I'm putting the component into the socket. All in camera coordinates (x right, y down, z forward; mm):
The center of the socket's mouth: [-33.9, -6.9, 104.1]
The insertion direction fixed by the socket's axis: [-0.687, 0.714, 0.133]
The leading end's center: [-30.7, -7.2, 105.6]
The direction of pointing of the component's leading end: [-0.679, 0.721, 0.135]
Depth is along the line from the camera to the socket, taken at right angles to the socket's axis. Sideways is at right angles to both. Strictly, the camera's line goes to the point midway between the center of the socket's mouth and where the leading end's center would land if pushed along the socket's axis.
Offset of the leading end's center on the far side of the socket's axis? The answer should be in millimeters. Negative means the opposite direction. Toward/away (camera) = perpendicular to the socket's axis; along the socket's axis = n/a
+1.1
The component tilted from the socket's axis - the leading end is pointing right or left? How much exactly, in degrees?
Right, 0.6°
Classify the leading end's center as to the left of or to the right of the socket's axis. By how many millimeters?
Right, 2.5 mm
